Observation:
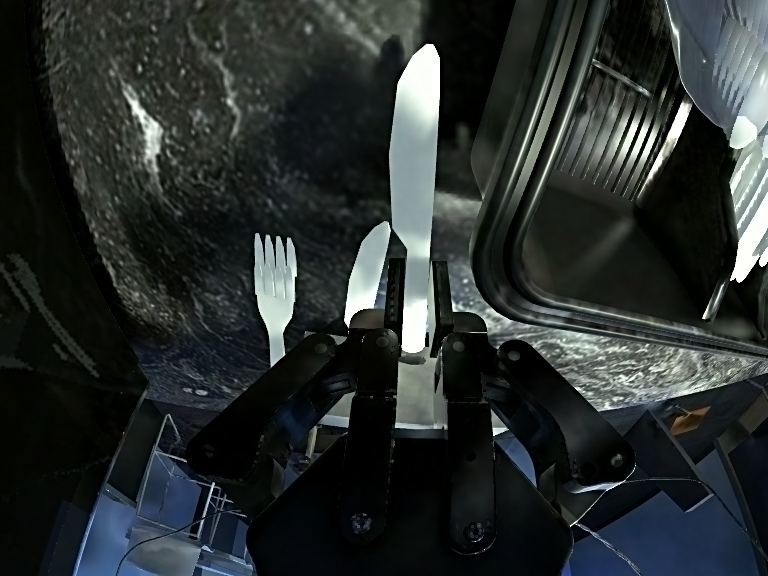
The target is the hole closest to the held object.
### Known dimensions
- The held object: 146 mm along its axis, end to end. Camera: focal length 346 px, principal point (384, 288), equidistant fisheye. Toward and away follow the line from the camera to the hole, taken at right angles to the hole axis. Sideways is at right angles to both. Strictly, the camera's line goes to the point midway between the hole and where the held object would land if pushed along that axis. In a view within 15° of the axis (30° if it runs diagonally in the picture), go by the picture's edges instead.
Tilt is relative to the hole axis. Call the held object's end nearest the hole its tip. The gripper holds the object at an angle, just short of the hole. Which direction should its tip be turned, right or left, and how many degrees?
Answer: Left, 16 degrees

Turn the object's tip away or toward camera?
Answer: away

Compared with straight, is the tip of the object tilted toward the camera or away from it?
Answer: The tip is tilted 7° toward the camera.

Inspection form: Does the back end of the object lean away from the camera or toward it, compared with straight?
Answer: The back end leans 7° away from the camera.

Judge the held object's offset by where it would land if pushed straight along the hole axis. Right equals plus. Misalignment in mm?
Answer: -1.7 mm

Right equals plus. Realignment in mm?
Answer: 1.7 mm

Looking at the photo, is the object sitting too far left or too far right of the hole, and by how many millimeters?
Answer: Too far left, 1.7 mm
